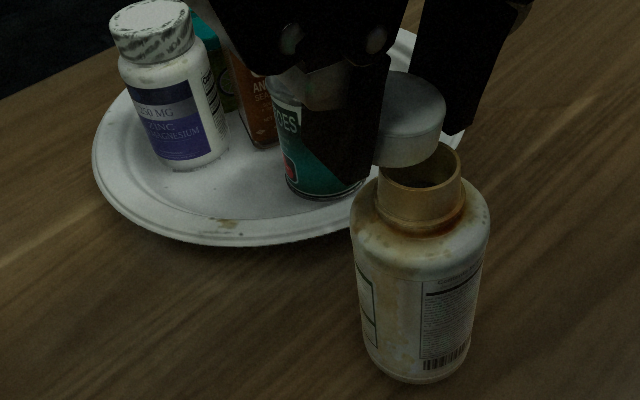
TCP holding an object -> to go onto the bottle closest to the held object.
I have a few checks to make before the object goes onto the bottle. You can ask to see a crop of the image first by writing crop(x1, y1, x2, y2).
crop(230, 0, 480, 250)
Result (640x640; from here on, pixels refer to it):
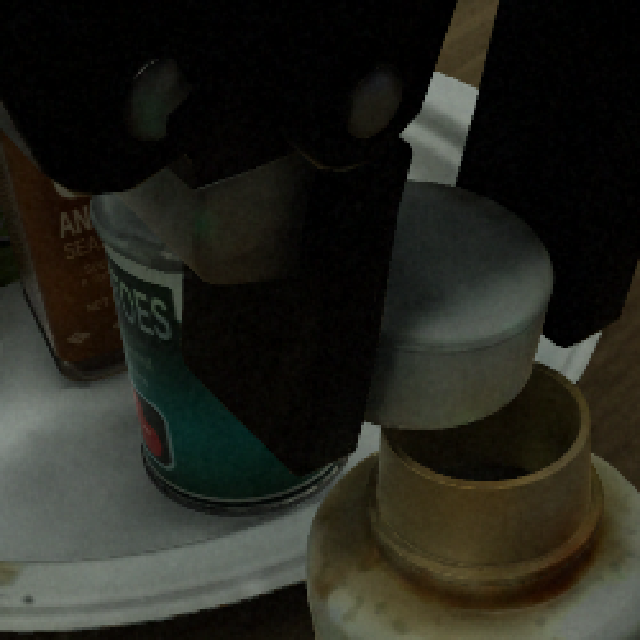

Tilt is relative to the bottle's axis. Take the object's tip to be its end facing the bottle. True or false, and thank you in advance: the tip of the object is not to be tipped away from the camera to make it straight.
True

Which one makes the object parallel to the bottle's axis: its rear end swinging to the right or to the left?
left

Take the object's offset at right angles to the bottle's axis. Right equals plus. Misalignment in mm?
-8.7 mm

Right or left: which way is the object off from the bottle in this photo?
It's off to the left.

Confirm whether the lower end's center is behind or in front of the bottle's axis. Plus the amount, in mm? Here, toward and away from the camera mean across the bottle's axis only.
behind, 3.8 mm

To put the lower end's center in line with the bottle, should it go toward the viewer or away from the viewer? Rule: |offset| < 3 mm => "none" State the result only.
toward

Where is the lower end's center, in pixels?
(402, 340)

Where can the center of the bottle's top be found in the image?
(484, 415)

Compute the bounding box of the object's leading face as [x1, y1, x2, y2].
[273, 256, 533, 434]

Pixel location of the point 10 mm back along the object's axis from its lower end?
(417, 266)

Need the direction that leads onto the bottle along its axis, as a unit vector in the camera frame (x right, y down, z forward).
[0.11, 0.70, 0.70]

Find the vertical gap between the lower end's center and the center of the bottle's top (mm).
7.5 mm

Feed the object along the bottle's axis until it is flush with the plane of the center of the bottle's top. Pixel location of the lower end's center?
(403, 394)

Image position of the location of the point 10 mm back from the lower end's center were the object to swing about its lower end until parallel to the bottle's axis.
(400, 261)
